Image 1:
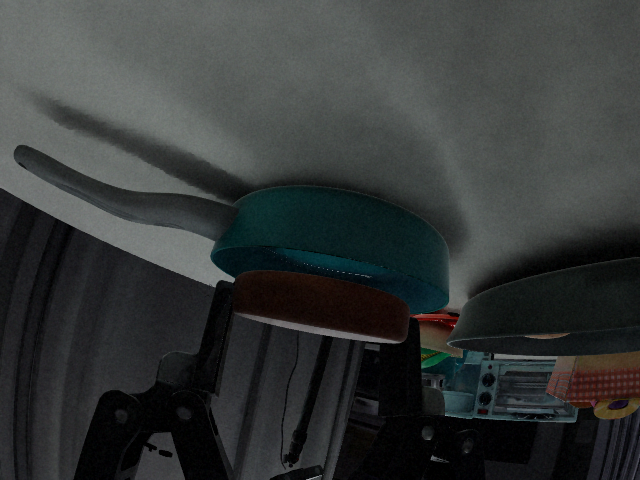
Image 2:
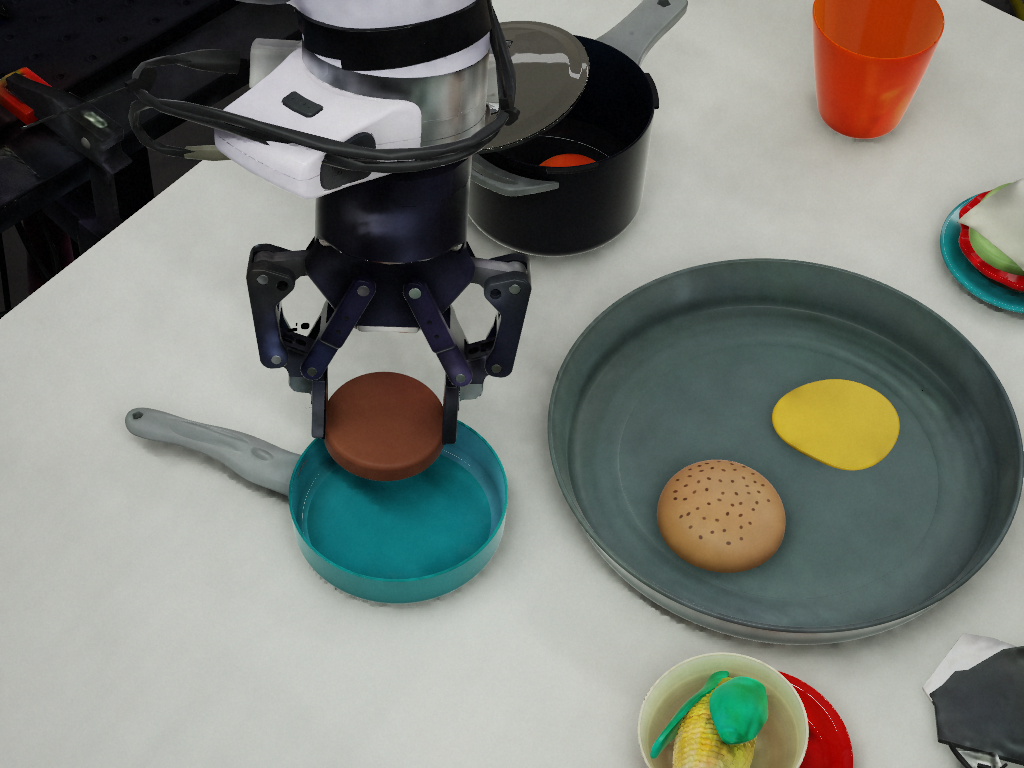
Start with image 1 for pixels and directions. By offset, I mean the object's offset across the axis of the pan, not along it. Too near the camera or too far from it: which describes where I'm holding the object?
Too near the camera.

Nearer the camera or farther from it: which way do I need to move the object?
Farther from it.

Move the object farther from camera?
Yes
